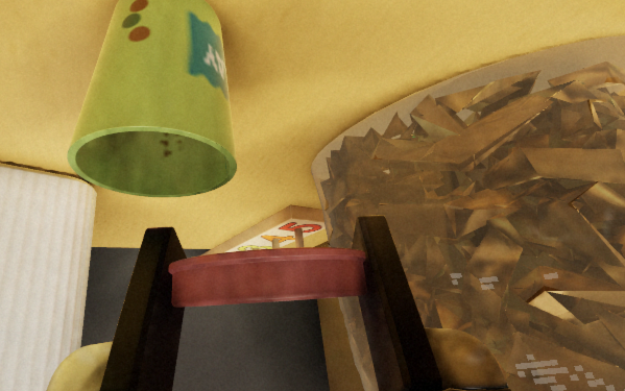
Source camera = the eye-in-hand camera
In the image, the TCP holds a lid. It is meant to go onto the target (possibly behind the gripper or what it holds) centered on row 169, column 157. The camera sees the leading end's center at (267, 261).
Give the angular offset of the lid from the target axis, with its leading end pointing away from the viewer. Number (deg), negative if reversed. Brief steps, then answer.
Leading end at (267, 261)
10 mm back along its center line: (270, 303)
If it were straight, that would be at (270, 303)
The difference has a component of 0.6 px away from the viewer
At about 0.74 px/mm, that's 0.6 / 0.74 = 0.8 mm
Its tail end leans asin(0.8 / 10) = 5° that way, so its leading end points toward the viewer
Answer: -5

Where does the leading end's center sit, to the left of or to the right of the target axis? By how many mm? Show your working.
Leading end at (267, 261), target at (157, 169)
Gap along the axis ≈ 26.5 mm
Pushed straight on, it lands at (261, 168)
Its miss has a component of 104.6 px to the right
Scale that way ≈ 3.54 px/mm
Offset = 104.6 / 3.54 = 29.5 mm
Answer: 29.5 mm right

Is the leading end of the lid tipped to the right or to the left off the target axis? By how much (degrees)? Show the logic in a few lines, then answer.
Leading end at (267, 261)
10 mm back along its center line: (270, 303)
If it were straight, that would be at (270, 303)
The difference has a component of 0.4 px to the right
At about 4.03 px/mm, that's 0.4 / 4.03 = 0.1 mm
Its tail end leans asin(0.1 / 10) = 1° that way, so its leading end points to the left
Answer: 1° left

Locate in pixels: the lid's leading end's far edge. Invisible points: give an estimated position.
(255, 269)

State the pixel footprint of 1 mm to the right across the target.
3.7

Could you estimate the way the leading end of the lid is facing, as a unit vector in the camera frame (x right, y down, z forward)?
[-0.06, -0.93, 0.37]

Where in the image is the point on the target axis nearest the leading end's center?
(148, 266)

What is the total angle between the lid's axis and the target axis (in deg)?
5
